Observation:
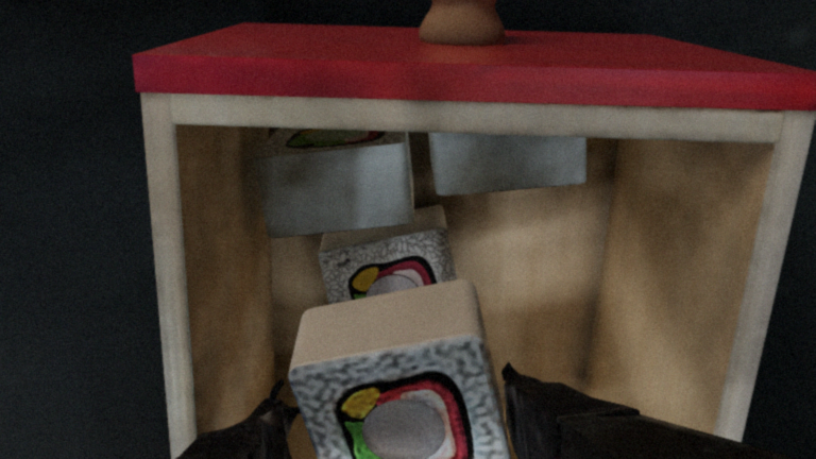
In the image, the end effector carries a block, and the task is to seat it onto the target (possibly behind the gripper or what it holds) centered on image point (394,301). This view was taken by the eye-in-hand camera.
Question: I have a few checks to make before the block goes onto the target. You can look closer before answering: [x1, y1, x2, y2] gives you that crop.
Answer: [200, 49, 610, 459]
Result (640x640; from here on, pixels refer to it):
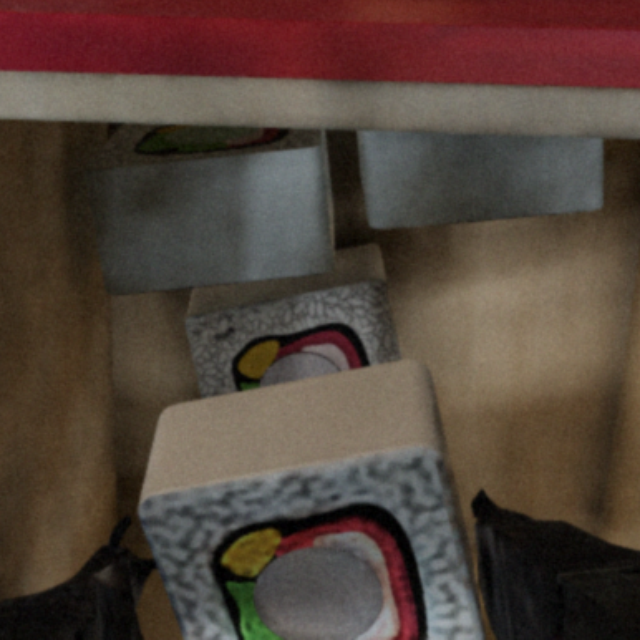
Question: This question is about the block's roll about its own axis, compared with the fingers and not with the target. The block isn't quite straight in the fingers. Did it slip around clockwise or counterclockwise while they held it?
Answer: It slipped around counterclockwise, 10 degrees.
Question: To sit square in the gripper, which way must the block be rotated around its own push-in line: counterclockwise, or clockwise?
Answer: It must be rotated clockwise, by 10 degrees.
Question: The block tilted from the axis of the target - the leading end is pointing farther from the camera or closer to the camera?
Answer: Closer
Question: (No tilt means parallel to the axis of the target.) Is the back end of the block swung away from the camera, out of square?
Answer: Yes
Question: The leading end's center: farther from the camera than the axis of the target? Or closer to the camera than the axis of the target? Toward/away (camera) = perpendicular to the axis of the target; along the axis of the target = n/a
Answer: Closer
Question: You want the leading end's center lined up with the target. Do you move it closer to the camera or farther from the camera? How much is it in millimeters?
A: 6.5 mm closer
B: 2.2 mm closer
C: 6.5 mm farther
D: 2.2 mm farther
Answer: C
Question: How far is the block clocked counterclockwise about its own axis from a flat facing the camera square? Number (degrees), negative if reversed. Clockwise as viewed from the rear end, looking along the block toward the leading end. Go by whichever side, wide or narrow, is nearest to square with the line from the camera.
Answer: 13
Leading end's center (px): (320, 485)
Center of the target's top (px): (303, 394)
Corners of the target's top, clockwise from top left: (177, 323), (384, 279), (423, 462), (228, 501)
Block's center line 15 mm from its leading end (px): (320, 558)
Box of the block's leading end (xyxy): [153, 349, 473, 605]
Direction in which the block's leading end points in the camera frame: [0.00, -0.47, 0.88]
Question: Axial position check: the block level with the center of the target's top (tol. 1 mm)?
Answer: No
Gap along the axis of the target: 43.1 mm
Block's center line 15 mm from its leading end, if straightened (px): (321, 545)
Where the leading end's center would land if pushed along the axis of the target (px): (317, 361)
